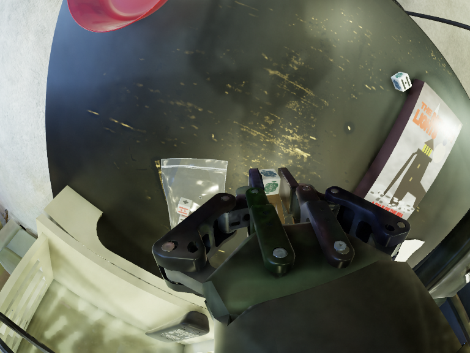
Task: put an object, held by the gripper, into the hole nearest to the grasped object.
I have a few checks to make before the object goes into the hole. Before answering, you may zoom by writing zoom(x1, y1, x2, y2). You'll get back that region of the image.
zoom(220, 140, 320, 240)
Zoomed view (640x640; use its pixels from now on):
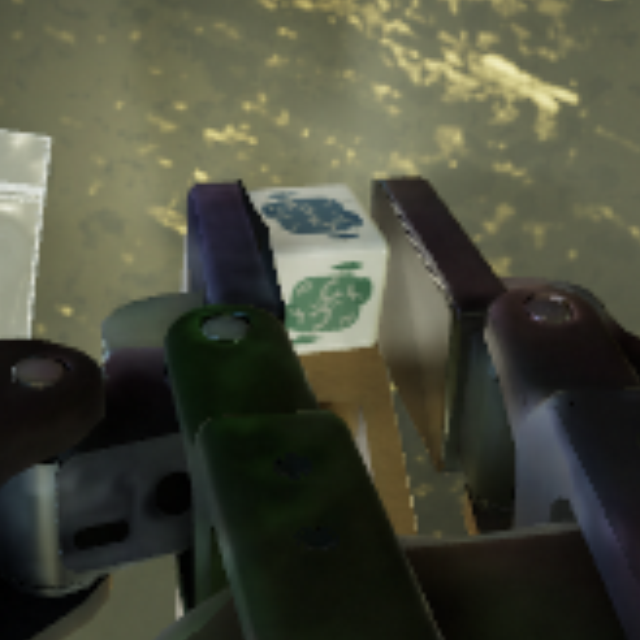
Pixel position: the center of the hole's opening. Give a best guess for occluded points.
[298, 443]
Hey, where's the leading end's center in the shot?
[300, 319]
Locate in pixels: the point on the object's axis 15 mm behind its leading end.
[313, 221]
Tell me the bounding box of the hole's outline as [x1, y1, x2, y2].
[225, 397, 375, 493]
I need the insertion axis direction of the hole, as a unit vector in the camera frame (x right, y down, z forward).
[-0.02, 0.85, 0.52]
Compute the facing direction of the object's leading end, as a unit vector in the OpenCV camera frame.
[-0.03, 0.85, 0.52]
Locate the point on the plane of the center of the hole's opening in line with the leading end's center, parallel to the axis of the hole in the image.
[280, 461]
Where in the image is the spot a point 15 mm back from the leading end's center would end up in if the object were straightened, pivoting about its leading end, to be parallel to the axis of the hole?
[312, 221]
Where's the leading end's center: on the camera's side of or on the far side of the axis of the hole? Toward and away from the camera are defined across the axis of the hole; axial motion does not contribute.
Camera's side
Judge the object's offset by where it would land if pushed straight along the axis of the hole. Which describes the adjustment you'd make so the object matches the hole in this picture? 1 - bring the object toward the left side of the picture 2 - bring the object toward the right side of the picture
2
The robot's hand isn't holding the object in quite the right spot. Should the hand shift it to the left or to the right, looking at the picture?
It should shift it to the right.
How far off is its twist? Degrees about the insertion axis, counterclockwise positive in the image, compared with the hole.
+13.2
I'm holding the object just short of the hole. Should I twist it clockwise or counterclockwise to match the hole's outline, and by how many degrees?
Clockwise, 13.2 degrees.
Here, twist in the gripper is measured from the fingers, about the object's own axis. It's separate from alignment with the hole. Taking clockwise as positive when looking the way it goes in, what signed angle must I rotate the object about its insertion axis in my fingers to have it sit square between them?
8.1°
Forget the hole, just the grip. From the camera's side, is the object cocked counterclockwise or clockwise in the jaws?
counterclockwise
